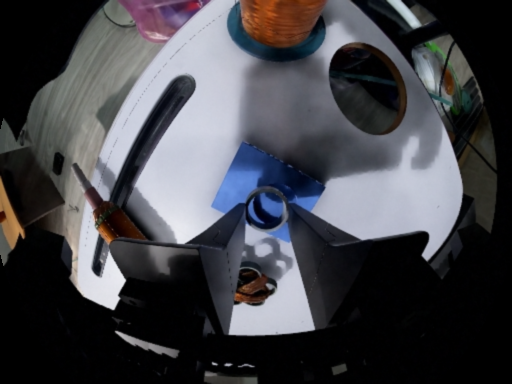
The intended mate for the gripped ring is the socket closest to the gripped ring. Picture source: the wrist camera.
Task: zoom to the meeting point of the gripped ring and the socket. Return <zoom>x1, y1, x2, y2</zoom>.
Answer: <zoom>180, 140, 310, 270</zoom>
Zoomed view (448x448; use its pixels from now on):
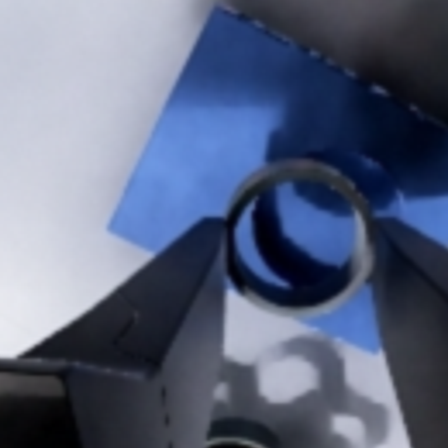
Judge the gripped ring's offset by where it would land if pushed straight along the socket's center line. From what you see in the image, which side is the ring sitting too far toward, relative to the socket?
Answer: The left
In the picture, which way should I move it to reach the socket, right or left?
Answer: right
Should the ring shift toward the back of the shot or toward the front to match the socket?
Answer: Toward the back
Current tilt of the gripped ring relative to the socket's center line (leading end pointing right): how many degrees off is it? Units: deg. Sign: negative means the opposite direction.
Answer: -3
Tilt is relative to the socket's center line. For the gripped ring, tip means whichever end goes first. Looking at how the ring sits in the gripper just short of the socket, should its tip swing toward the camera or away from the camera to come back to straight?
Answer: Its tip should swing 6° toward the camera.
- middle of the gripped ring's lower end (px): (295, 229)
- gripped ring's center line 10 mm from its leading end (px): (300, 245)
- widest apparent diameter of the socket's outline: 155 px
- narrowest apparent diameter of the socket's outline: 143 px
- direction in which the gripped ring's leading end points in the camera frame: [-0.02, -0.20, 0.98]
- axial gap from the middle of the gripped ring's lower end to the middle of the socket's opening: 7.8 mm
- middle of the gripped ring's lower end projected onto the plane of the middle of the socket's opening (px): (294, 215)
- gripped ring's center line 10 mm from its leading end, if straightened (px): (298, 251)
